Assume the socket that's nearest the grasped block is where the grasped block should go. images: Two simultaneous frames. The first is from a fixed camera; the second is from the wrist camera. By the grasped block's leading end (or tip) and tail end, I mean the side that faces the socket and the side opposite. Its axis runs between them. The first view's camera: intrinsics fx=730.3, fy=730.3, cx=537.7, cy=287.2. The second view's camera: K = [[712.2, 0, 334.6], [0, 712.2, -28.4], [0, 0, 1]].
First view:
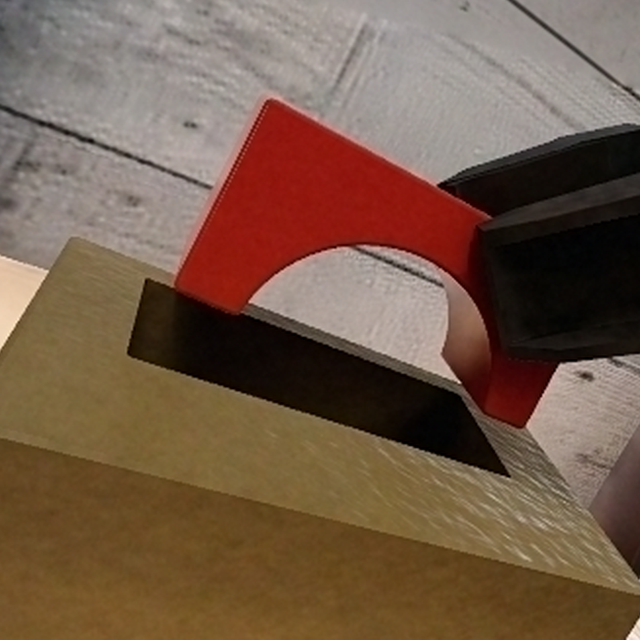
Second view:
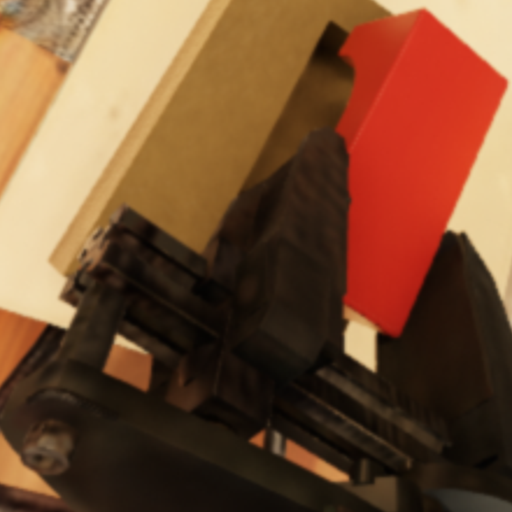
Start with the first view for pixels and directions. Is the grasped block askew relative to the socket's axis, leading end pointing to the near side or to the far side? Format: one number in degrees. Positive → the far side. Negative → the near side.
-4
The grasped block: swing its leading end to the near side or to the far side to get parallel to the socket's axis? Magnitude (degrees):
far side, 4°
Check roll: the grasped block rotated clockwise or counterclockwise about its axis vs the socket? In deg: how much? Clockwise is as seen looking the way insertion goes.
clockwise, 3°
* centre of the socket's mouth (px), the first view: [331, 379]
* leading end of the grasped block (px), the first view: [354, 340]
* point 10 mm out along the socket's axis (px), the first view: [358, 330]
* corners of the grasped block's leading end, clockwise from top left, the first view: [182, 247], [475, 372], [524, 432], [169, 291]
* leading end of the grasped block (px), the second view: [339, 159]
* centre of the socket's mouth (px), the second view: [325, 160]
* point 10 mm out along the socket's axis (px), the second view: [344, 159]
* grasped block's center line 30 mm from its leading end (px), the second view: [412, 163]
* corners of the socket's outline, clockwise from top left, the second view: [329, 19], [422, 84], [320, 318], [206, 253]
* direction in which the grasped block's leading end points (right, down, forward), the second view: [-0.50, 0.20, 0.85]
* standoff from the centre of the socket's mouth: 8.1 mm
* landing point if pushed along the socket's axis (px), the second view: [324, 160]
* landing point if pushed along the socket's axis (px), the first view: [332, 380]
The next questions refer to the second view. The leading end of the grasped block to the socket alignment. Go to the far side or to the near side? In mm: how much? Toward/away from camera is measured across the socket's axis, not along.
far side, 0.3 mm
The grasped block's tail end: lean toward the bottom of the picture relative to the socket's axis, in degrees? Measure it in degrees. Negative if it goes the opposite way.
2
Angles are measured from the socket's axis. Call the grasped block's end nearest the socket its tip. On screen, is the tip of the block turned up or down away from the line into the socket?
up
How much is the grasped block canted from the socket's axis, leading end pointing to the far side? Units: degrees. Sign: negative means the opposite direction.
-3
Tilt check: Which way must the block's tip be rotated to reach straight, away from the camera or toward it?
The tip must be rotated 3° away from the camera.
